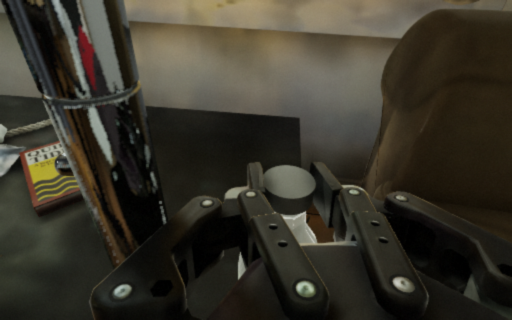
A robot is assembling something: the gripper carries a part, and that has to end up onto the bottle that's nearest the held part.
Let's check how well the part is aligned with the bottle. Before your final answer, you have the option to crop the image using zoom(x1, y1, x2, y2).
zoom(250, 160, 350, 260)
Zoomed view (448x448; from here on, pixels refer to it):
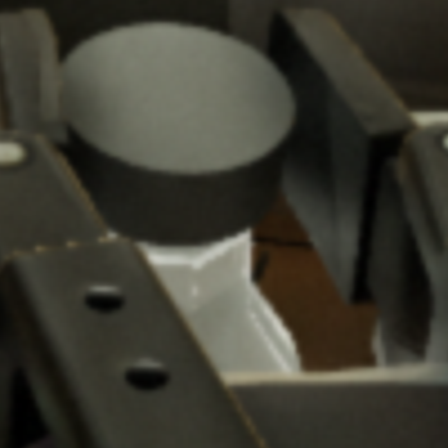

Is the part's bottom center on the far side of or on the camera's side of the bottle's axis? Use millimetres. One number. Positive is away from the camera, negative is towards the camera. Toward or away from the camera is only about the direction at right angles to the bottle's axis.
-4.8

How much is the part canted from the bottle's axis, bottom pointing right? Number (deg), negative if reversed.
0

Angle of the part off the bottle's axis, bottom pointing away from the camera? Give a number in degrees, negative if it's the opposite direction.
-1

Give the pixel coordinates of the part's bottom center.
[165, 164]

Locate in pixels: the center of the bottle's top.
[165, 201]

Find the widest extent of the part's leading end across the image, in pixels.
230

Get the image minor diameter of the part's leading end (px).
151

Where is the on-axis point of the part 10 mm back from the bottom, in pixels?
[172, 104]

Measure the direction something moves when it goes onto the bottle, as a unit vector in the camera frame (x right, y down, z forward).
[-0.03, 0.82, 0.58]

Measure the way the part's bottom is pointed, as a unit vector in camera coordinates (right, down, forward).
[-0.03, 0.82, 0.56]

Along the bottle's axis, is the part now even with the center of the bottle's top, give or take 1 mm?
No

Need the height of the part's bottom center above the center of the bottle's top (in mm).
11.0

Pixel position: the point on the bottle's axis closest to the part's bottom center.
[172, 141]

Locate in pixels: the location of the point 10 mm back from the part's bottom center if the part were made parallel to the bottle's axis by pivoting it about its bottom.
[172, 105]

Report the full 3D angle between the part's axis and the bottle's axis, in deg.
1
